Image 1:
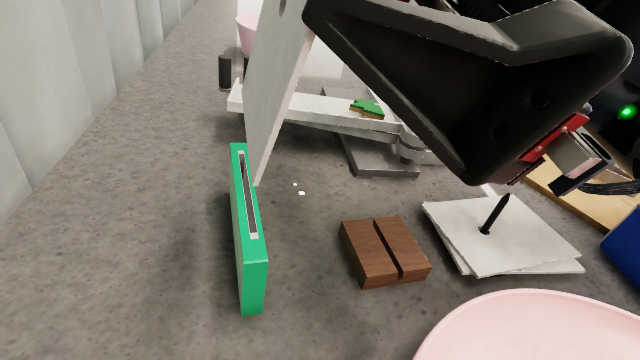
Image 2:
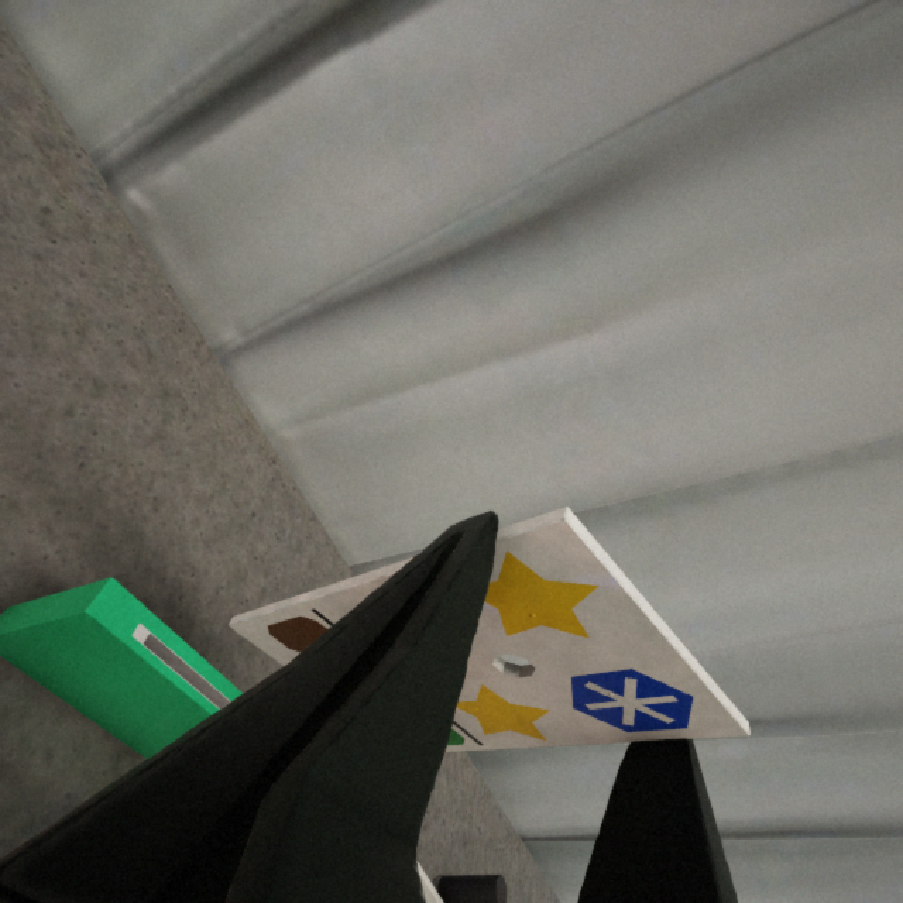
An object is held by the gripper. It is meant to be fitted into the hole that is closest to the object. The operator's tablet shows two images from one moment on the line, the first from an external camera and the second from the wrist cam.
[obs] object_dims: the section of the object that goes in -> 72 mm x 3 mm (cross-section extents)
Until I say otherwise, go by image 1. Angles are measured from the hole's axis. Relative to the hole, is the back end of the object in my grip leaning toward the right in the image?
Yes

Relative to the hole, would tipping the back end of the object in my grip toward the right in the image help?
No

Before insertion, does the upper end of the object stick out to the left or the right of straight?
right

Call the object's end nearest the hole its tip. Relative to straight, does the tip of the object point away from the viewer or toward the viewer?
away

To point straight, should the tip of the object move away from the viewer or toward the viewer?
toward
